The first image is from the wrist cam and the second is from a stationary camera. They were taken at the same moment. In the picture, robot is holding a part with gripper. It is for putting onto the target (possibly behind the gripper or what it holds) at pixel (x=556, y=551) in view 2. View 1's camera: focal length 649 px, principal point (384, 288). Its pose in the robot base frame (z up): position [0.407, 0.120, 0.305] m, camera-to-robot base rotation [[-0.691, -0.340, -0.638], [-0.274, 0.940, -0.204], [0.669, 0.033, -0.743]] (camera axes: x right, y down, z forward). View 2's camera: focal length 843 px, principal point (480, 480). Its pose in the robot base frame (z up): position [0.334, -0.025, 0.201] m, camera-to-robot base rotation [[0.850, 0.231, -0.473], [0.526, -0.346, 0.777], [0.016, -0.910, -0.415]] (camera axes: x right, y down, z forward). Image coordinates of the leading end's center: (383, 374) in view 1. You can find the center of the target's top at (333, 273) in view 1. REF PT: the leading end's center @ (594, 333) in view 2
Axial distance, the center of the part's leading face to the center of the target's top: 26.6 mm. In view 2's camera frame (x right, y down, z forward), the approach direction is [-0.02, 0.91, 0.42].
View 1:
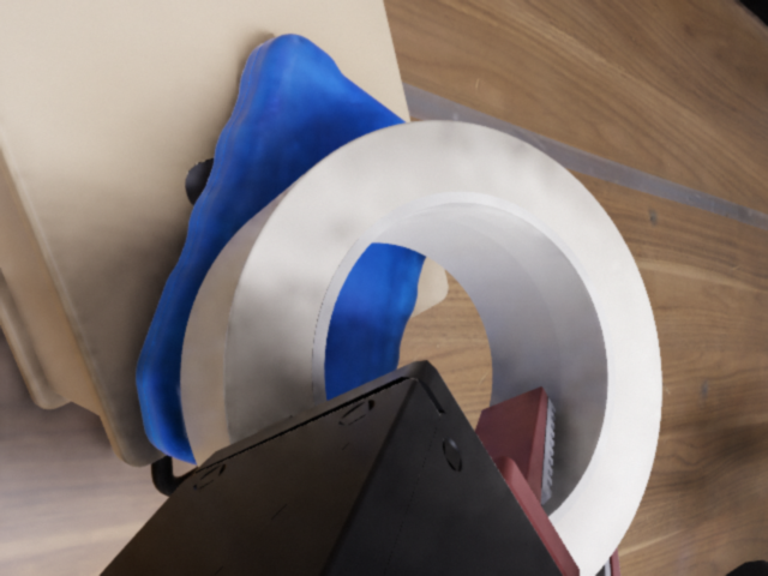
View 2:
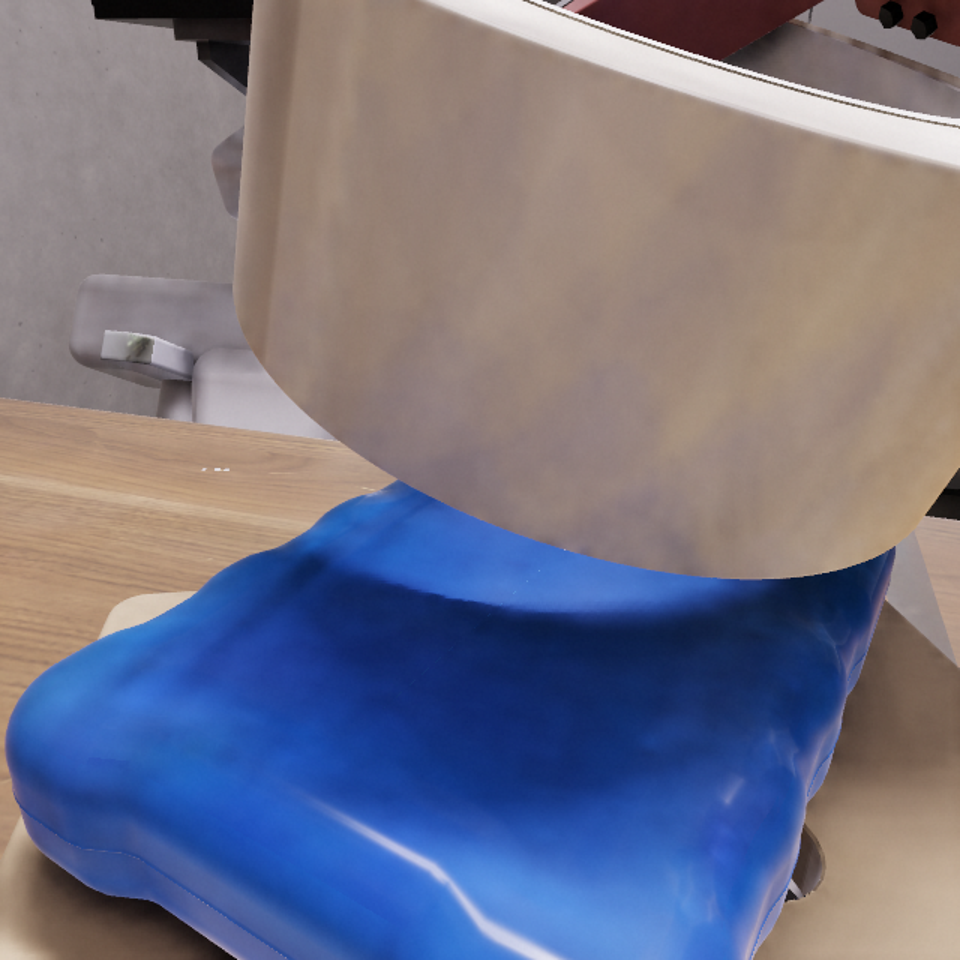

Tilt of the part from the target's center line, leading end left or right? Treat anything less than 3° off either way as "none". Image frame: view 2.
left

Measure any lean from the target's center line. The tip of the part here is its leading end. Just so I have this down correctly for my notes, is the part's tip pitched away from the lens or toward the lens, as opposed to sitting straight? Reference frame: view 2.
Away

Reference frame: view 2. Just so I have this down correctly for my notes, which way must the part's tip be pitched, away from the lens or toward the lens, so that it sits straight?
Toward

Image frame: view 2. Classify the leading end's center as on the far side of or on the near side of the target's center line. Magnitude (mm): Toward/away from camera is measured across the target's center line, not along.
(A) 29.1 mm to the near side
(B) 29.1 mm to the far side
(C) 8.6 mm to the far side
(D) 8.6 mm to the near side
B
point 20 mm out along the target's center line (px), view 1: (374, 274)
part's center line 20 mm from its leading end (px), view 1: (416, 373)
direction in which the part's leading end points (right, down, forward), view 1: [-0.45, 0.13, 0.89]
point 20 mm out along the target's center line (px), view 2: (564, 429)
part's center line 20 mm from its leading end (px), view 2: (635, 221)
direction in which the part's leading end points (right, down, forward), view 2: [-0.24, 0.78, 0.59]
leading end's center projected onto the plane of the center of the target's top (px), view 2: (584, 475)
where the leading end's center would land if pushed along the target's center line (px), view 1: (328, 363)
